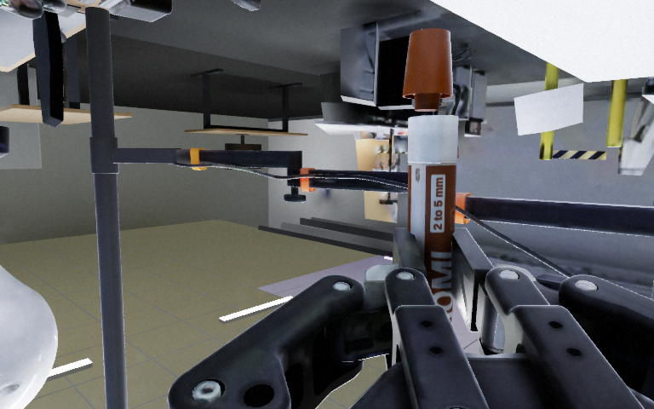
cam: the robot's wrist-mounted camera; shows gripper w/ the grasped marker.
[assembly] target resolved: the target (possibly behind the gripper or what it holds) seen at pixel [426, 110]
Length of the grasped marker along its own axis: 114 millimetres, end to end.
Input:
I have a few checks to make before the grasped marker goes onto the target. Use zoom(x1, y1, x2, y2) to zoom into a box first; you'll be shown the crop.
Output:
zoom(370, 70, 500, 200)
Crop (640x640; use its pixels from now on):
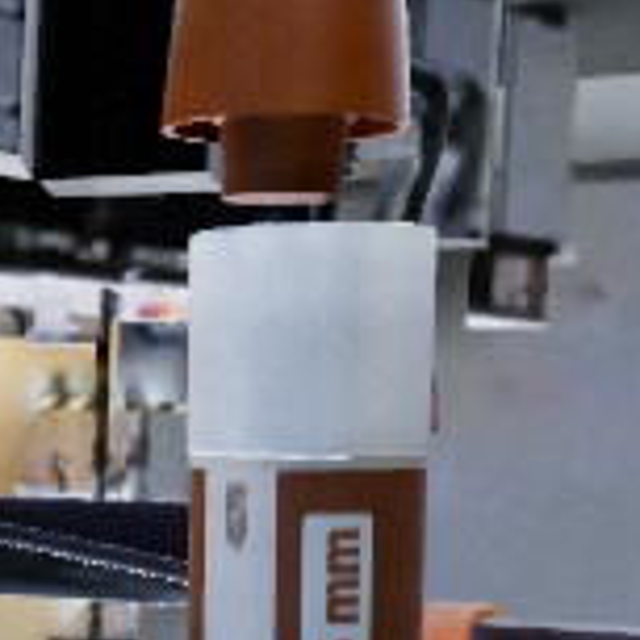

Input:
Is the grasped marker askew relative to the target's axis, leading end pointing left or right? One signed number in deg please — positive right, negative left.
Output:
-1

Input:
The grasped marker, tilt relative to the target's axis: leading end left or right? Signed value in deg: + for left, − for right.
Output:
+1

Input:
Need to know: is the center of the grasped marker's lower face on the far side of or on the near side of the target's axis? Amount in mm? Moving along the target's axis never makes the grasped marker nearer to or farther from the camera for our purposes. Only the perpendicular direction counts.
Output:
Unclear from this view: somewhere between 15.0 mm to the near side and 1.0 mm to the near side. A closer look or another angle would help.
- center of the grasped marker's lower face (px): [311, 231]
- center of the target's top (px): [281, 198]
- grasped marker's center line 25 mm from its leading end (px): [304, 566]
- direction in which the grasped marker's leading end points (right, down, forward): [-0.01, -0.99, -0.12]
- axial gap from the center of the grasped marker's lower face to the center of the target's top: 3.0 mm
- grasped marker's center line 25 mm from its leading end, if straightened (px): [298, 566]
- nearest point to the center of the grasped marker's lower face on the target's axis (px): [280, 238]
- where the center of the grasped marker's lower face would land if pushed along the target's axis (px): [313, 190]
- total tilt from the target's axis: 1°
